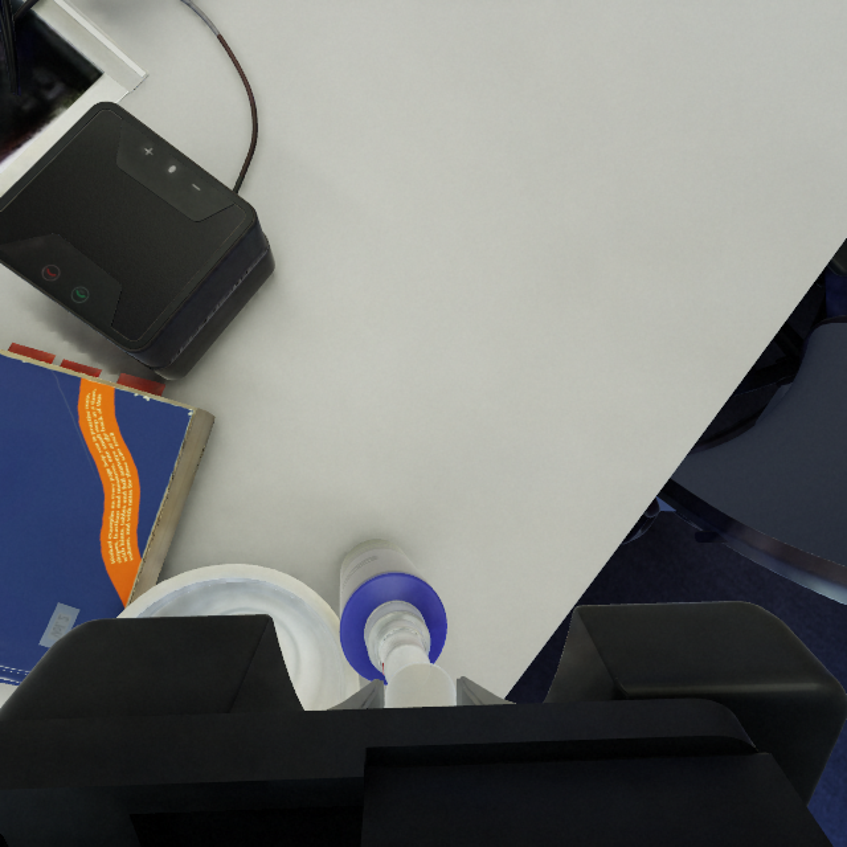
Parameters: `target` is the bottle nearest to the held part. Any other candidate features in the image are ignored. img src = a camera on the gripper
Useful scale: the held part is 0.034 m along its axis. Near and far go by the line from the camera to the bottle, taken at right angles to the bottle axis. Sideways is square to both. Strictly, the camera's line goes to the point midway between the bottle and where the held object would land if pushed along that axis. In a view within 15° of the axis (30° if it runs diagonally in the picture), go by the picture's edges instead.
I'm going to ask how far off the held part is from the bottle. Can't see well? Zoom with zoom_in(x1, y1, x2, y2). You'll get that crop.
zoom_in(320, 600, 500, 780)
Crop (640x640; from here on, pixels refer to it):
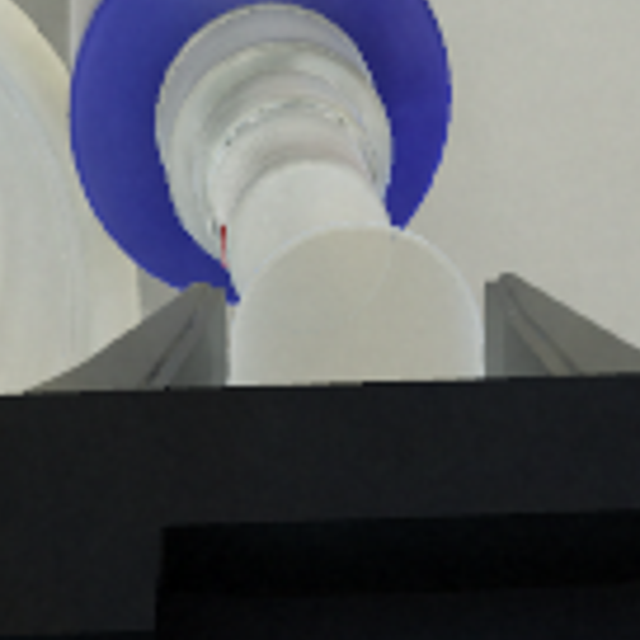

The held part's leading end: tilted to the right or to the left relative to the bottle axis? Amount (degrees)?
10 degrees right

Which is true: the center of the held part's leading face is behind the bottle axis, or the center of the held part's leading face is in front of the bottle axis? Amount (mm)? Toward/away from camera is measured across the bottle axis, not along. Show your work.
Leading end at (356, 345), bottle at (311, 248)
Gap along the axis ≈ 28.9 mm
Pushed straight on, it lands at (312, 227)
Its miss has a component of 18.7 px toward the viewer
Scale that way ≈ 9.82 px/mm
Offset = 18.7 / 9.82 = 1.9 mm
So: 1.9 mm in front

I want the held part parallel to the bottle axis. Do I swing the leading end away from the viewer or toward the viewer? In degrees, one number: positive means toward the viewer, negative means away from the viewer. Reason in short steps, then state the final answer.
If it were straight, the held part would be seen about 24° from end-on
It's seen about 29° from end-on
Its tail end leans 29 - 24 = 5° away from the viewer, so its leading end points toward the viewer
So: -5

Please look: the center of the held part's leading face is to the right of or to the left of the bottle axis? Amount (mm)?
0.9 mm right

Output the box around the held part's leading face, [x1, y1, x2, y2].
[230, 219, 483, 470]

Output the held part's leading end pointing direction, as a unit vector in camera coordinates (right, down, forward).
[-0.02, -0.02, 1.00]

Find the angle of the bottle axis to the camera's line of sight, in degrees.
21

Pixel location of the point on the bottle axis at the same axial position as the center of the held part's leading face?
(354, 370)
